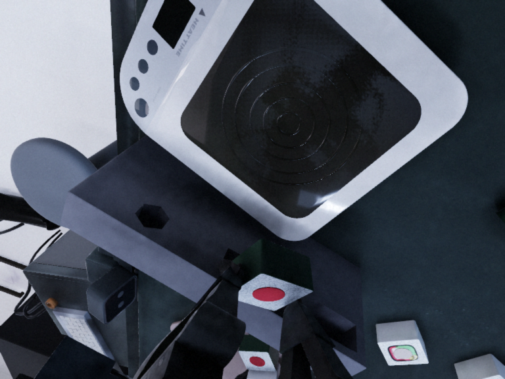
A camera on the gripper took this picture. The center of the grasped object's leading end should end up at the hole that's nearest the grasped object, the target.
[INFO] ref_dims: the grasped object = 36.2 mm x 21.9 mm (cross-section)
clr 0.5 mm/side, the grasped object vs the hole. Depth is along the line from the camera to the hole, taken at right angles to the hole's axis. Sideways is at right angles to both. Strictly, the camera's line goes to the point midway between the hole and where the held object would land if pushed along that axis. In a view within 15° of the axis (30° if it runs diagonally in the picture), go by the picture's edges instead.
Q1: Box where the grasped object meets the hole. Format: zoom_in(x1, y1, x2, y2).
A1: zoom_in(140, 209, 310, 379)
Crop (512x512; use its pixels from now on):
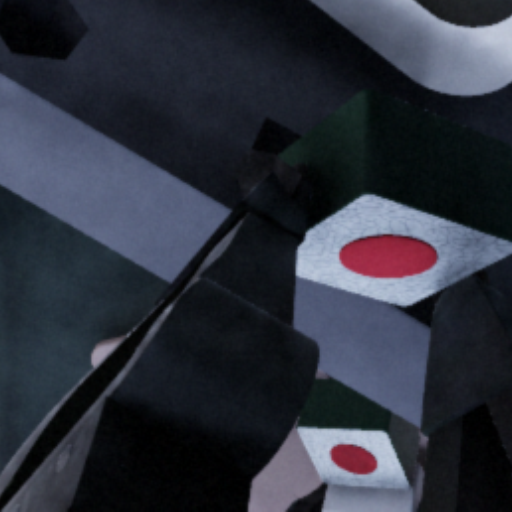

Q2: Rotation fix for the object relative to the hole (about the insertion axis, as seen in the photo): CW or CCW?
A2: CW

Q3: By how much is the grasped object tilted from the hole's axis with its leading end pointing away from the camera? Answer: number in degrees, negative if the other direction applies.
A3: 3

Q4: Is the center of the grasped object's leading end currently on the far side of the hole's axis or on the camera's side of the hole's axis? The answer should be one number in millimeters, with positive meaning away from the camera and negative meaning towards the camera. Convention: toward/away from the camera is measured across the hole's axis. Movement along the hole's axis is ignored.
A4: -17.0

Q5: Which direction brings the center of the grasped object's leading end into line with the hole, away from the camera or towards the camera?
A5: Away

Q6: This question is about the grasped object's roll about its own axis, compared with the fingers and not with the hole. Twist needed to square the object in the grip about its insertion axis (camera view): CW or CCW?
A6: CW

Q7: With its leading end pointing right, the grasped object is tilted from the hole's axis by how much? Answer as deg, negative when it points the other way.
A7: -9

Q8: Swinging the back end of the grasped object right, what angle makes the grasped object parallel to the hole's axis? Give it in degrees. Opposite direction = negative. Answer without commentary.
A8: -9

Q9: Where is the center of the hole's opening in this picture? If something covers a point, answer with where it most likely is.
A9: (321, 190)

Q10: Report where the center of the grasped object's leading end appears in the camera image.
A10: (334, 237)

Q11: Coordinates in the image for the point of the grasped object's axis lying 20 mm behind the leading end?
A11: (392, 200)

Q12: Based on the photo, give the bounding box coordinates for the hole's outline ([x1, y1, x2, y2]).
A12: [234, 115, 399, 272]

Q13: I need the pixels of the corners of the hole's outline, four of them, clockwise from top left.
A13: (266, 115), (399, 195), (379, 272), (234, 185)

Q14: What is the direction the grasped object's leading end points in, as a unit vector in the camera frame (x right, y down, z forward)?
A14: [-0.56, 0.54, 0.62]

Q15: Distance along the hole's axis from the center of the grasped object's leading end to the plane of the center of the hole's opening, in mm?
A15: 10.7 mm

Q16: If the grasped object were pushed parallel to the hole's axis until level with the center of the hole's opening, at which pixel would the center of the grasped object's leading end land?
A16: (310, 262)
